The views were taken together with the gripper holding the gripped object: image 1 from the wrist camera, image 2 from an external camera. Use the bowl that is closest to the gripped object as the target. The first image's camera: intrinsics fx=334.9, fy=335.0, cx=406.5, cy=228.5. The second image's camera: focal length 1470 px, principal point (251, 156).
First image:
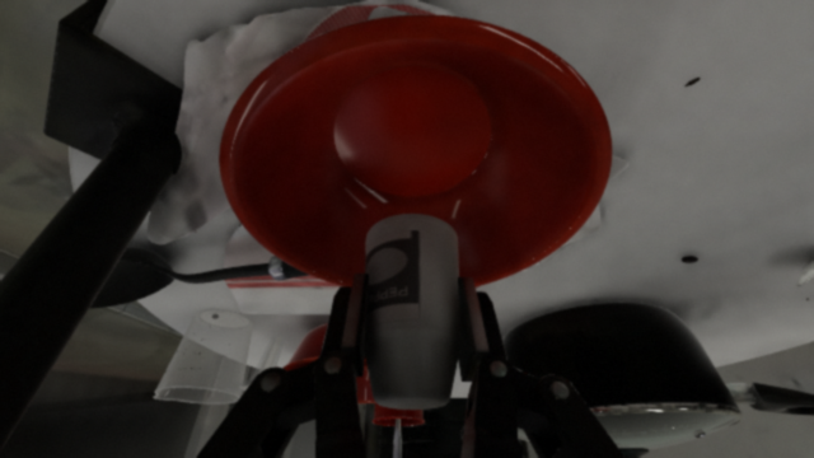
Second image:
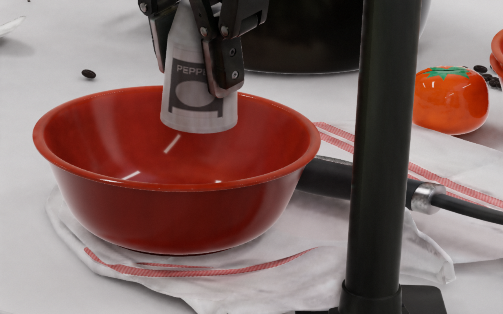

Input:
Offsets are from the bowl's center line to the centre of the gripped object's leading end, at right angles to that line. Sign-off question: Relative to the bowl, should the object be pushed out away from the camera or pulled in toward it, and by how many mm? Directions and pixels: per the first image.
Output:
In toward the camera, 15.3 mm

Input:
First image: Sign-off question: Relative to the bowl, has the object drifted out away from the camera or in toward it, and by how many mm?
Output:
Out away from the camera, 15.3 mm

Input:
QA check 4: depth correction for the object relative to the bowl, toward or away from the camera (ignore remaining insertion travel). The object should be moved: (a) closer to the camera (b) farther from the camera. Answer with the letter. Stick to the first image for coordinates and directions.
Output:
a

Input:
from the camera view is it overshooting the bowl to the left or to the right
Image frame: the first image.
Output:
to the left
